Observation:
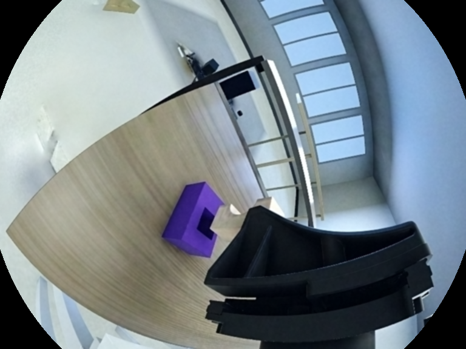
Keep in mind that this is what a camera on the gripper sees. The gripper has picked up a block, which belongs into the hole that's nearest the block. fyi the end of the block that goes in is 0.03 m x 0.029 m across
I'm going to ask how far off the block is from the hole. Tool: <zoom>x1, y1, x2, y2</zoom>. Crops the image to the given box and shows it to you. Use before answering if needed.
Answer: <zoom>160, 180, 260, 280</zoom>
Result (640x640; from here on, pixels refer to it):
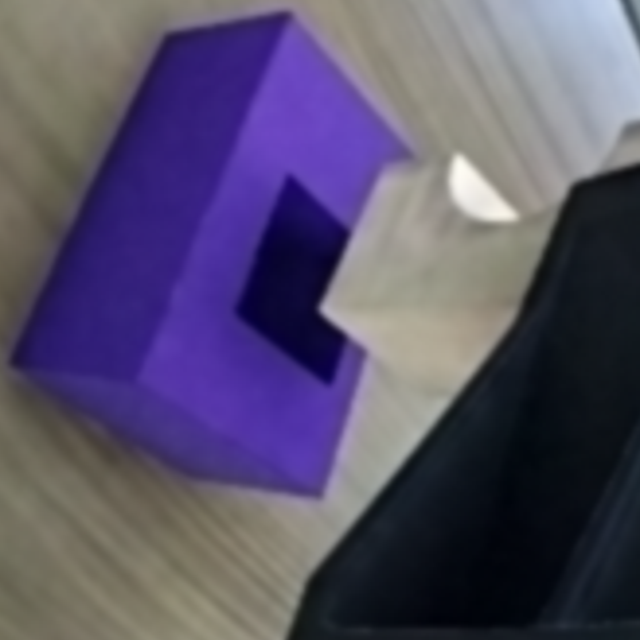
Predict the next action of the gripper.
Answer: Swing the block's rear end 8 deg further from the camera, pivoting on its leading end. Roll it 4 deg anticlockwise, as seen from its rear end. Shift the block 9.2 mm further from the camera. Then push it straight in.
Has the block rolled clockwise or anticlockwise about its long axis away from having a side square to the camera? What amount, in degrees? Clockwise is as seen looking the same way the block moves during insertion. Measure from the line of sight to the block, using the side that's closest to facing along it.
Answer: clockwise, 33 deg
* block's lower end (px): x=403, y=283
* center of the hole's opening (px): x=309, y=281
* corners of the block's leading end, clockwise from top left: x=382, y=163, x=478, y=259, x=425, y=400, x=314, y=311
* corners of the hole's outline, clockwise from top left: x=287, y=169, x=373, y=254, x=331, y=388, x=233, y=313
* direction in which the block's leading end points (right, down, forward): [-0.78, 0.21, 0.59]
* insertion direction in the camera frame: [-0.86, 0.17, 0.48]
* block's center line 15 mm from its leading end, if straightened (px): x=482, y=282
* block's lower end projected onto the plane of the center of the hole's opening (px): x=277, y=284
